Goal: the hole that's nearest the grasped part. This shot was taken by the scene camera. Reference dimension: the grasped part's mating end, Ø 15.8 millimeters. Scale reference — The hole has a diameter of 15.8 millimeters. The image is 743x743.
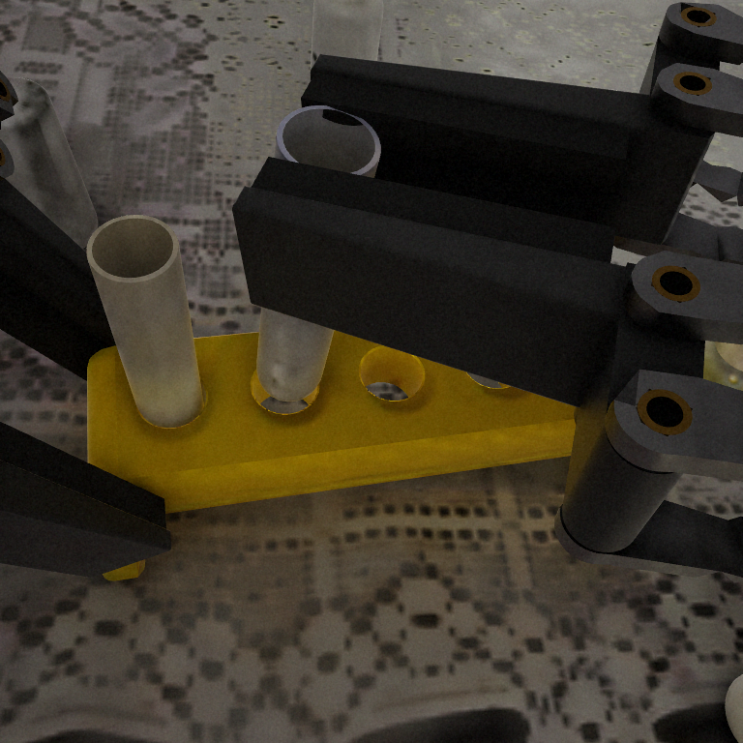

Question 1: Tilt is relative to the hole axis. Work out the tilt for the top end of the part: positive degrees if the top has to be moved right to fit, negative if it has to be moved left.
-4°
